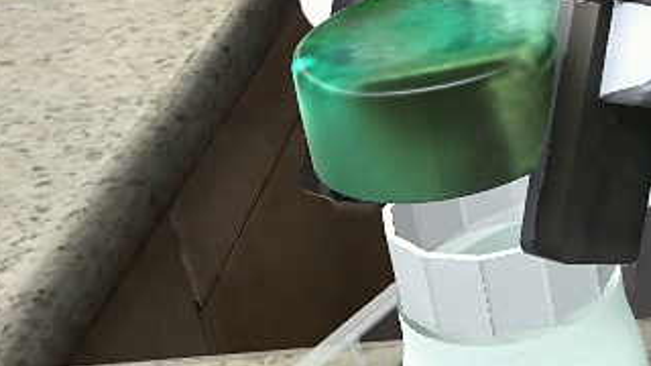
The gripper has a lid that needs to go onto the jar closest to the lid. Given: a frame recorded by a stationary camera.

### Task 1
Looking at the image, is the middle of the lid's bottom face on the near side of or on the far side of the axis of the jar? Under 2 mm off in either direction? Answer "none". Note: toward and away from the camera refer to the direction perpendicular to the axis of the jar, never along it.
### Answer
Near side
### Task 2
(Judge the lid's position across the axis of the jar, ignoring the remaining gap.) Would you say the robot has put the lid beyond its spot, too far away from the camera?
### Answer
No
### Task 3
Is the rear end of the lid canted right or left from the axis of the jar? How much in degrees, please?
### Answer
0 degrees
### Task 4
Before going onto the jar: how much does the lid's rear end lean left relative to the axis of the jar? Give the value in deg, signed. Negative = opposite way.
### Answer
0
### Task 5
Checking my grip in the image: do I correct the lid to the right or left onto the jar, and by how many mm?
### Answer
Right, 4.6 mm
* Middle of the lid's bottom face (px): (450, 134)
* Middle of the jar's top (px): (493, 199)
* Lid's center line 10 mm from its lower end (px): (438, 74)
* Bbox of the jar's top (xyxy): [382, 146, 604, 260]
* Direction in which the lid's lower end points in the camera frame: [0.13, 0.90, 0.42]
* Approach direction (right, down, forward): [0.13, 0.90, 0.42]
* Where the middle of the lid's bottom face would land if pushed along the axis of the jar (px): (468, 227)
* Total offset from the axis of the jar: 8.5 mm
